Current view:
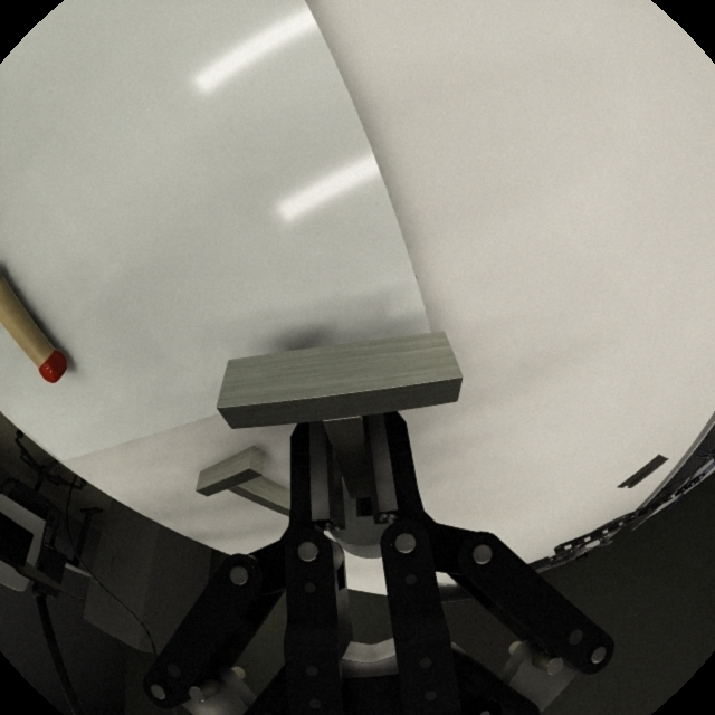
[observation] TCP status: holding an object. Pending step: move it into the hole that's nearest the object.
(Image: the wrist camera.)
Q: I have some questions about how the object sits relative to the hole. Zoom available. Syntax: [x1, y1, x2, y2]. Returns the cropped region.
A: [250, 360, 460, 570]
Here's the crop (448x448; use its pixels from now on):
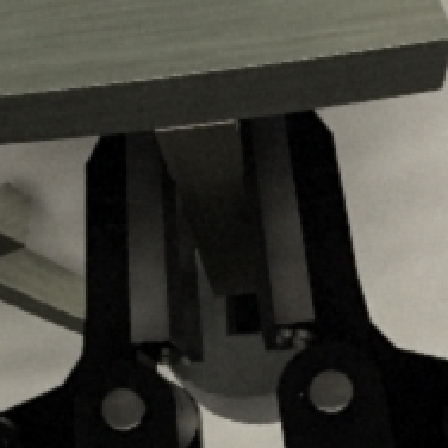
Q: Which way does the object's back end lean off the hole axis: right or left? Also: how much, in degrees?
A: Right, 1°
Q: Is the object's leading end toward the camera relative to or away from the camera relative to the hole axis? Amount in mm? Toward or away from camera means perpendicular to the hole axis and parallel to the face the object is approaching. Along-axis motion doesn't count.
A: Toward, 0.6 mm
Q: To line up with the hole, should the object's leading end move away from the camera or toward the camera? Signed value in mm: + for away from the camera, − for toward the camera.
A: 0.6
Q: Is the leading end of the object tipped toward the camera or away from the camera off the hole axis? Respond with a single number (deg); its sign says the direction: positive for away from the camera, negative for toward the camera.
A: 4
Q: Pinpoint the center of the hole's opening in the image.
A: (249, 296)
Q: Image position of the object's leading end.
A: (236, 256)
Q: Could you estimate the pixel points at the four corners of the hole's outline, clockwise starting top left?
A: (223, 264), (271, 259), (277, 330), (227, 335)
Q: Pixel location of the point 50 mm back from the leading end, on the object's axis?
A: (201, 115)
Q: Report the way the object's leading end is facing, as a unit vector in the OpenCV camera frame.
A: [0.10, 0.70, 0.71]
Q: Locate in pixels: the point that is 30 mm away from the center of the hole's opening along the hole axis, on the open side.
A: (232, 235)
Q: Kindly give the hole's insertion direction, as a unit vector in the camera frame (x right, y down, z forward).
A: [0.13, 0.74, 0.65]
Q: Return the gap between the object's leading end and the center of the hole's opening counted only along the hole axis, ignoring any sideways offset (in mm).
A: 22.2 mm
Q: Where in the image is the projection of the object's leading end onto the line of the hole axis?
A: (237, 253)
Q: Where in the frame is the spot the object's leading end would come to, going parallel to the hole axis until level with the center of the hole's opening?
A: (248, 299)
